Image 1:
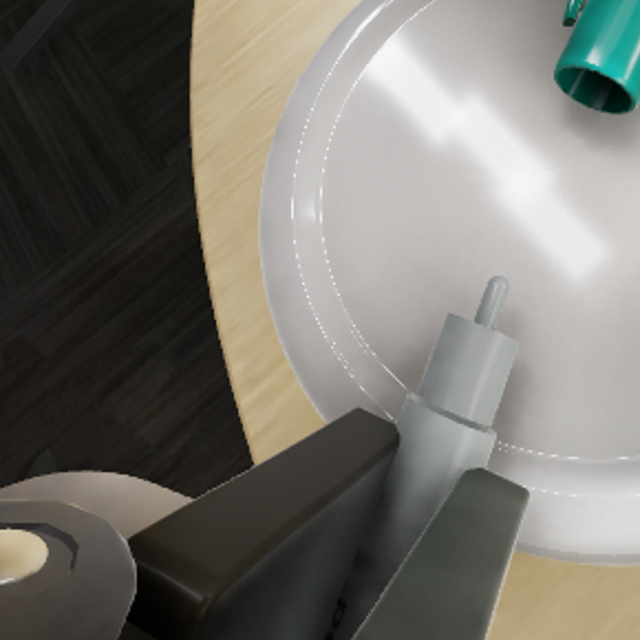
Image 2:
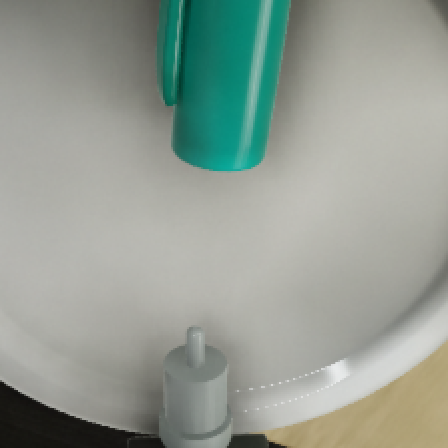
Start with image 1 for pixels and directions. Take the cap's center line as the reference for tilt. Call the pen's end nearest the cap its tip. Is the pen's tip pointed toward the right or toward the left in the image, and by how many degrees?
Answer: Toward the left, 6°

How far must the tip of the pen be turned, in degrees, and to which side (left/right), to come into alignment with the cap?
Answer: 6 degrees, right

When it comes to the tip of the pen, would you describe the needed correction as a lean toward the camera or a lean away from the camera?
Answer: Toward
